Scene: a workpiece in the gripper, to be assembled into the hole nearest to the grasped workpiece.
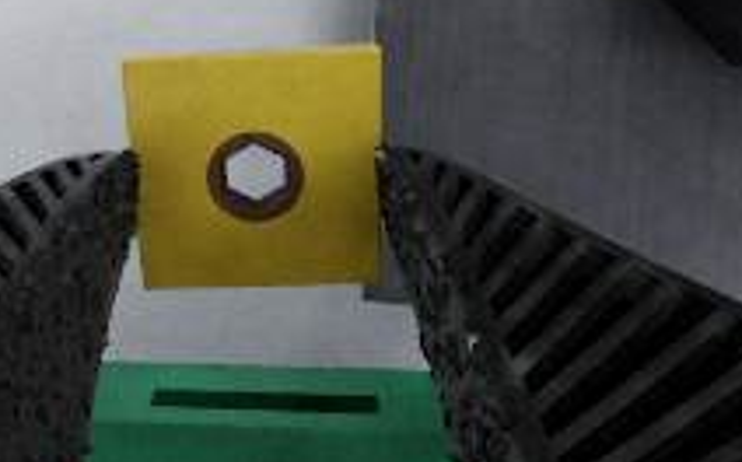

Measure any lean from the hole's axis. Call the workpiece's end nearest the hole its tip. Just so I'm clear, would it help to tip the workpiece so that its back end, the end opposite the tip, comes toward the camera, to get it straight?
No
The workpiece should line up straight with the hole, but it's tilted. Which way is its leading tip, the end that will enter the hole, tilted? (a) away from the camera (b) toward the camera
a
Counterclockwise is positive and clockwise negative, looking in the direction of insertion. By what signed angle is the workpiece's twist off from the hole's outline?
+5°
